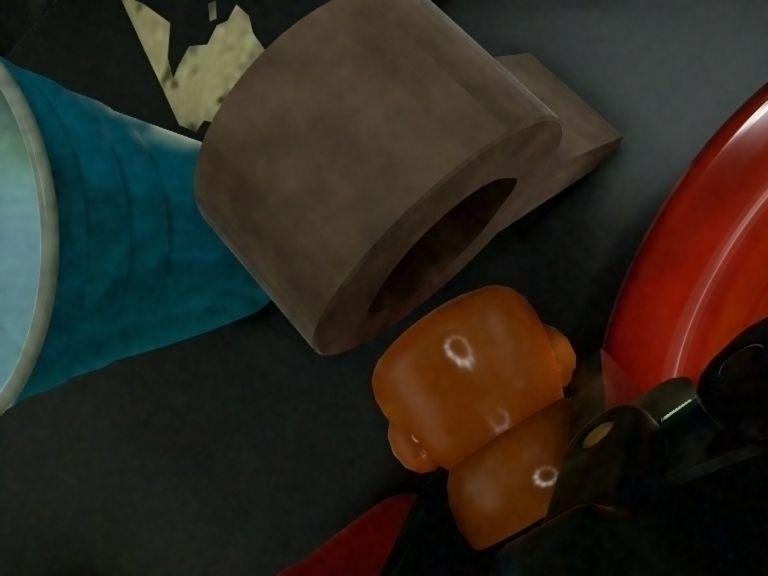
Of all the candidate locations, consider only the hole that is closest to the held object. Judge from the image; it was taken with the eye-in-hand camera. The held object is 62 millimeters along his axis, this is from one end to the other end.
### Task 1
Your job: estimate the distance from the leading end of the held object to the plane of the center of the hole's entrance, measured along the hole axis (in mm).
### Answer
11.2

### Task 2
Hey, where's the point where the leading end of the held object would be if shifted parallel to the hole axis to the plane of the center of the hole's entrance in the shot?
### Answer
(397, 288)

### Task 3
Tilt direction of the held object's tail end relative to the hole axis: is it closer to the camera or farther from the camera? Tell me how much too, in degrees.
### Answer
8 degrees closer

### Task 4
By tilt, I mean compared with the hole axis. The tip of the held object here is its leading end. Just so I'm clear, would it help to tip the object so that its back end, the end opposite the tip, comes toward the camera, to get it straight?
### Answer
No

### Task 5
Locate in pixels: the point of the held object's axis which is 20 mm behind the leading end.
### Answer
(489, 411)

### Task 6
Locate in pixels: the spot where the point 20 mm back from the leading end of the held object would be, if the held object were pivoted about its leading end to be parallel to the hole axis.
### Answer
(501, 402)

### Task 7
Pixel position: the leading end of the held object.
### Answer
(433, 327)

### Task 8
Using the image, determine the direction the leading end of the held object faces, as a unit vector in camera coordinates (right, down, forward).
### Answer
[-0.51, -0.78, 0.36]

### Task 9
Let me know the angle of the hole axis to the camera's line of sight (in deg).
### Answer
77

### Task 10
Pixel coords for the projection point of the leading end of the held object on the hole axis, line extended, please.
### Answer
(479, 286)

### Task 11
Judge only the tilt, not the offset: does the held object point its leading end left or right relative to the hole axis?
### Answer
right

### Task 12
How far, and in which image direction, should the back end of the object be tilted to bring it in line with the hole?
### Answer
8° to the right

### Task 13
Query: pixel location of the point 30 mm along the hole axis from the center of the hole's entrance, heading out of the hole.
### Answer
(545, 355)

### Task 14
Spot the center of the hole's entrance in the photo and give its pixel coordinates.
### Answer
(442, 247)
